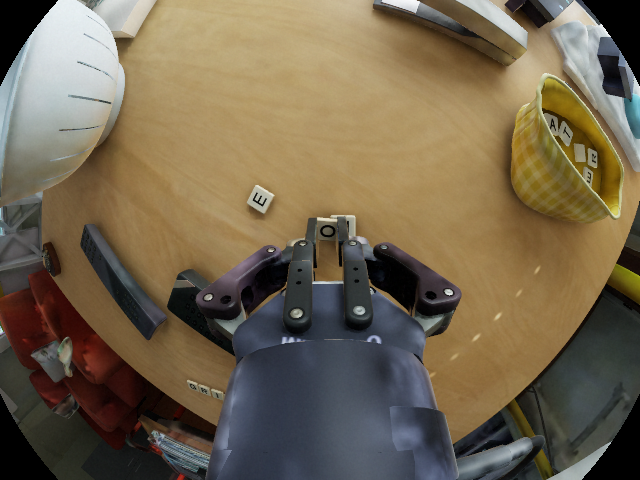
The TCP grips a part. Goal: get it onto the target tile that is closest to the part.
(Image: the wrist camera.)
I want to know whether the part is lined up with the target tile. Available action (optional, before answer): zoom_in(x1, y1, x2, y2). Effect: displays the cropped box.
zoom_in(270, 170, 370, 270)
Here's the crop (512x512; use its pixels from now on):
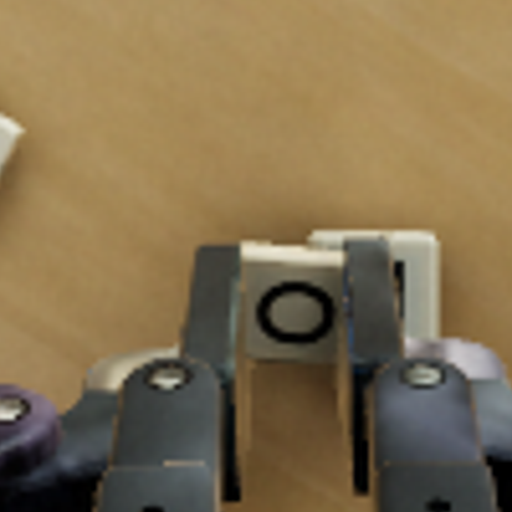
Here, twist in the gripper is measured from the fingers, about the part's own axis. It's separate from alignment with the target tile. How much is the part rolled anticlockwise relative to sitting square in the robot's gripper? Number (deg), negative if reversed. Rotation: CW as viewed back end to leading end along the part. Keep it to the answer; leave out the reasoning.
-7
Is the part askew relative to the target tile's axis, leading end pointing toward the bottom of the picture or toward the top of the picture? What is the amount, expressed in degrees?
Can't tell exactly from this view: somewhere between 49 degrees up and 3 degrees up. I'd look again from closer, or from another side.
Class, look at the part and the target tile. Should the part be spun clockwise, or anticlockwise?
anticlockwise
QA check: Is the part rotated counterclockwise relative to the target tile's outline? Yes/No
No
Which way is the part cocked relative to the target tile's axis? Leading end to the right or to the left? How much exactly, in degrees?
Hard to tell from this view: probably between 23 degrees left and 22 degrees right. I'd look again from closer, or from another side.
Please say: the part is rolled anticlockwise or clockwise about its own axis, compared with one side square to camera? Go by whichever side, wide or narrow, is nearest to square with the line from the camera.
Clockwise
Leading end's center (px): [295, 300]
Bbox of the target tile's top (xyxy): [315, 236, 438, 355]
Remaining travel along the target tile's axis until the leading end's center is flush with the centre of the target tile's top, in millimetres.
Unclear when looking along the axis: roughly 0 to 17 mm. A side view would help.
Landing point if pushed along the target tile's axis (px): [297, 294]
